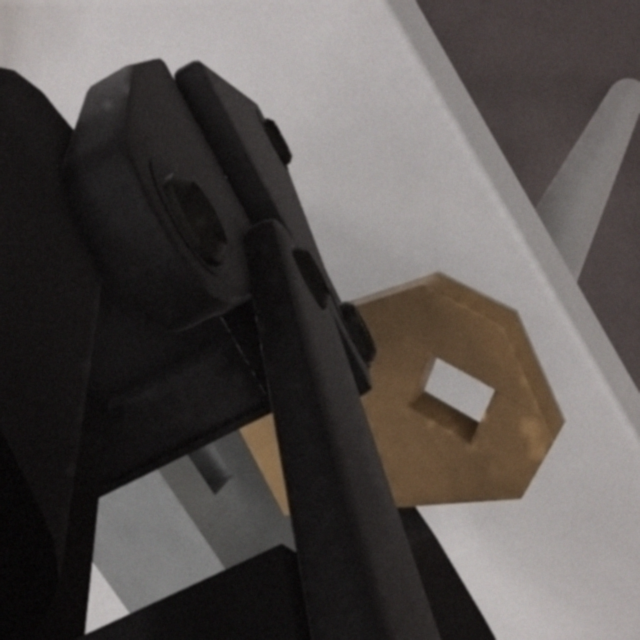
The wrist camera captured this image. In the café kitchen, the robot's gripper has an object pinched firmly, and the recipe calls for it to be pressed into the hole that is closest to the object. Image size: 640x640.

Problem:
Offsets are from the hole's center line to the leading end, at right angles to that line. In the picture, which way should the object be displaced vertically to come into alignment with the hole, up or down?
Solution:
Up
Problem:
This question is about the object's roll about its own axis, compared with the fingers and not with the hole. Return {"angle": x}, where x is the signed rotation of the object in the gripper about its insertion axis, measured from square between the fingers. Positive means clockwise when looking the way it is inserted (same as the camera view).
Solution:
{"angle": 2}
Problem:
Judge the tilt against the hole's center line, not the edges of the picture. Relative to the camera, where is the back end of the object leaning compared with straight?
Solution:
Toward the camera
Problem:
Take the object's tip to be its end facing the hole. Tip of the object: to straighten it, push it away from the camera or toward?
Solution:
Toward
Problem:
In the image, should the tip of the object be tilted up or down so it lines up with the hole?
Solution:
down
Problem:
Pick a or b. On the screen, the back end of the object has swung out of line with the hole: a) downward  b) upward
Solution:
a
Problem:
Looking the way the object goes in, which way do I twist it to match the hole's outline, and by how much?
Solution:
Counterclockwise, 3°
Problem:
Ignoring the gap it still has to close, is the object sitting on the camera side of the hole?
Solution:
Yes
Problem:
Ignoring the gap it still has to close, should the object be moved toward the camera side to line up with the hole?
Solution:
No
